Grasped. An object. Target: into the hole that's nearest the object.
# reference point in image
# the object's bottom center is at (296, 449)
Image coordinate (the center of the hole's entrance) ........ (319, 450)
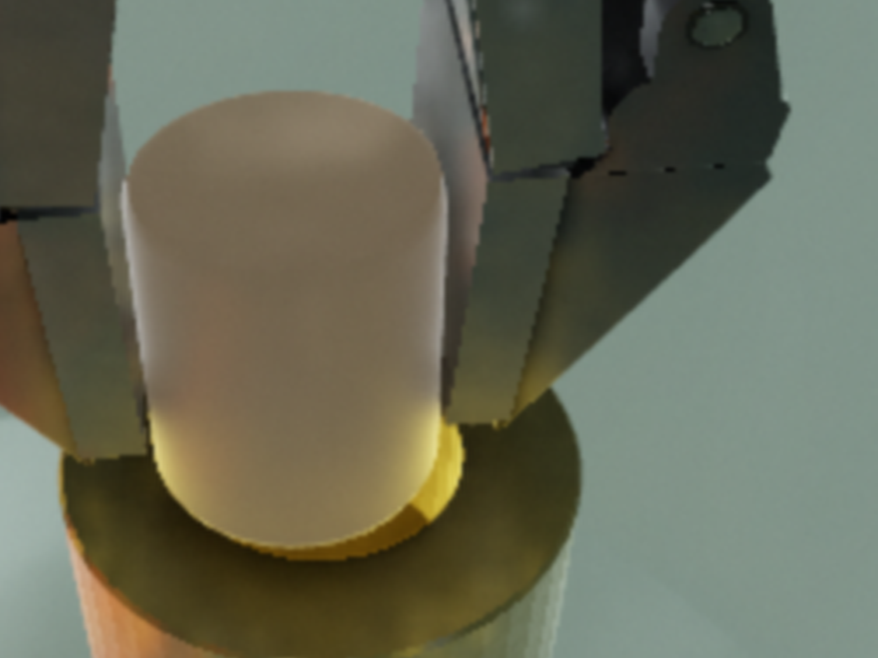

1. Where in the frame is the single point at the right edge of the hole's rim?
(462, 446)
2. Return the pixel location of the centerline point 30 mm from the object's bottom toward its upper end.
(285, 204)
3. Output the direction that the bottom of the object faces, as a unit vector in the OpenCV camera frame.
[0.01, 0.78, 0.62]
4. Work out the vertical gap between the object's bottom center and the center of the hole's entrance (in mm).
1.7 mm
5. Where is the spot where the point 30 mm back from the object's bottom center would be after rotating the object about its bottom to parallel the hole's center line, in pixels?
(289, 205)
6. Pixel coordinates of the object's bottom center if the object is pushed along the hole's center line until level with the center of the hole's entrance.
(297, 460)
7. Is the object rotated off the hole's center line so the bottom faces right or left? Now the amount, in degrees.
right, 1°
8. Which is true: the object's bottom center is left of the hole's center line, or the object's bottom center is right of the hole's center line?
left
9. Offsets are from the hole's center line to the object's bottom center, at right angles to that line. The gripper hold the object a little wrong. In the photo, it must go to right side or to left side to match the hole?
Right side
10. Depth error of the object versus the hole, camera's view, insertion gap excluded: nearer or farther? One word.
nearer
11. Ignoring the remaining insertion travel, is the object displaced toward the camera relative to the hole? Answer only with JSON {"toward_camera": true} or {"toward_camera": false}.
{"toward_camera": true}
